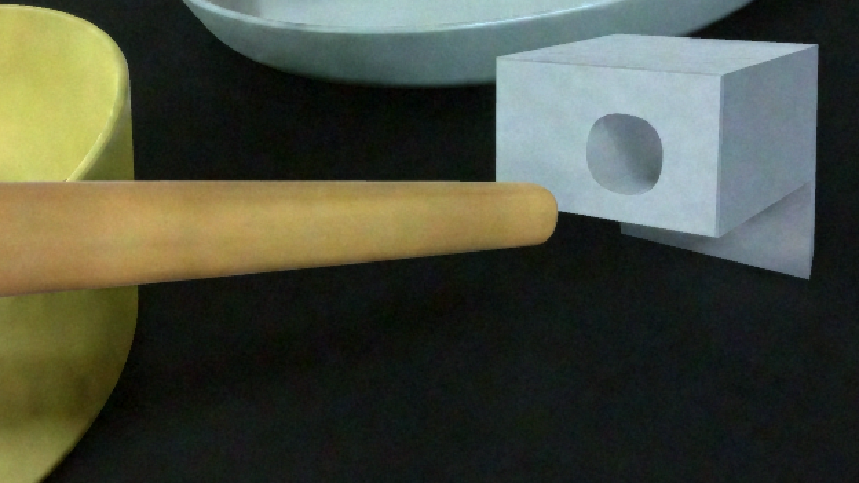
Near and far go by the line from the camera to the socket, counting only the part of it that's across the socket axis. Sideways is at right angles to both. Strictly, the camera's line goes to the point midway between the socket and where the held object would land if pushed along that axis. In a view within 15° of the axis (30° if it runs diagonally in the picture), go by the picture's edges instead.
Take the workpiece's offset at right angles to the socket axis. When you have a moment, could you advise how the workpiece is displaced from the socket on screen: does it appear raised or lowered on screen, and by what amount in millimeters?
Lowered, 2.5 mm
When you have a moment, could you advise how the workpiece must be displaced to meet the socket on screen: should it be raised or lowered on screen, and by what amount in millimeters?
Raised, 2.5 mm
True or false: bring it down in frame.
False
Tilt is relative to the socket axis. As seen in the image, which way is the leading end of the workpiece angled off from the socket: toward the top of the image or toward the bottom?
bottom
